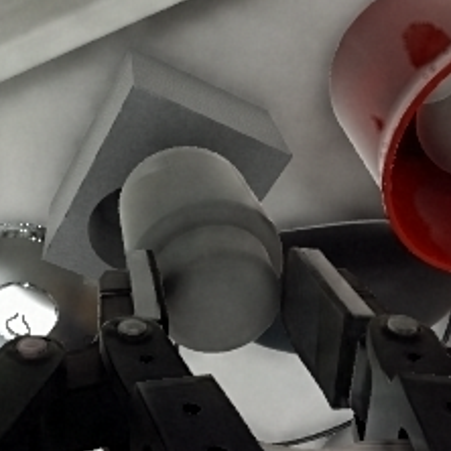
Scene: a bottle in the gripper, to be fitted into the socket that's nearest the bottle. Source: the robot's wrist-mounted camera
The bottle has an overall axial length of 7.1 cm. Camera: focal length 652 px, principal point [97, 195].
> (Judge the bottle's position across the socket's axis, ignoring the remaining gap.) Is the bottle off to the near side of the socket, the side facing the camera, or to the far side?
near
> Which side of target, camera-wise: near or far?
Near.
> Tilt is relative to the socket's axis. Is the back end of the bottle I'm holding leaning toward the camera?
Yes.
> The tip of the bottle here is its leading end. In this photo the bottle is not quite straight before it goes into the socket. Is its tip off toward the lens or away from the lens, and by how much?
Away from the lens, 10°
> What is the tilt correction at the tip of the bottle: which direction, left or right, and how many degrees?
Right, 3°
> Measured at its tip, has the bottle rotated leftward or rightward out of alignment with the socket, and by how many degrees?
Leftward, 3°
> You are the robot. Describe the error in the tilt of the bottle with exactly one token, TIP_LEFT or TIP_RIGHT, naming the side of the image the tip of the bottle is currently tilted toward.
TIP_LEFT
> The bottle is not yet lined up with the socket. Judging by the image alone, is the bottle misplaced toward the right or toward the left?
Toward the right
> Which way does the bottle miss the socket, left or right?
right
